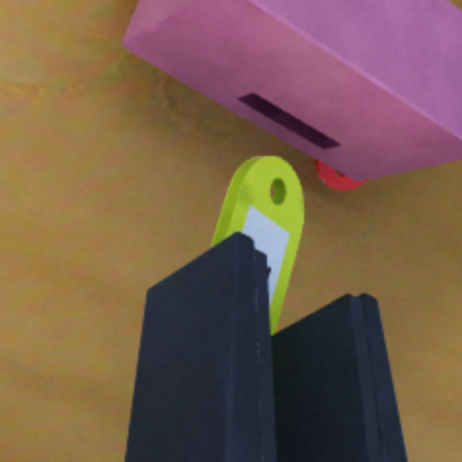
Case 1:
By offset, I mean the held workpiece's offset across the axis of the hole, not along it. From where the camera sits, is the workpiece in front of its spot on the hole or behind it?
in front

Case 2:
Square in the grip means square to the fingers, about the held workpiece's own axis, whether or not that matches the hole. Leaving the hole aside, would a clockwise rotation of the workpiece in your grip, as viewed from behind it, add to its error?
Yes

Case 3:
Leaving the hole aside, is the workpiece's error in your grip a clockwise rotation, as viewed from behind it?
Yes

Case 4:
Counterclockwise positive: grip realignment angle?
+15°

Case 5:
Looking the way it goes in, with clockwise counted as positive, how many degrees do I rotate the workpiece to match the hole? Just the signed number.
-17
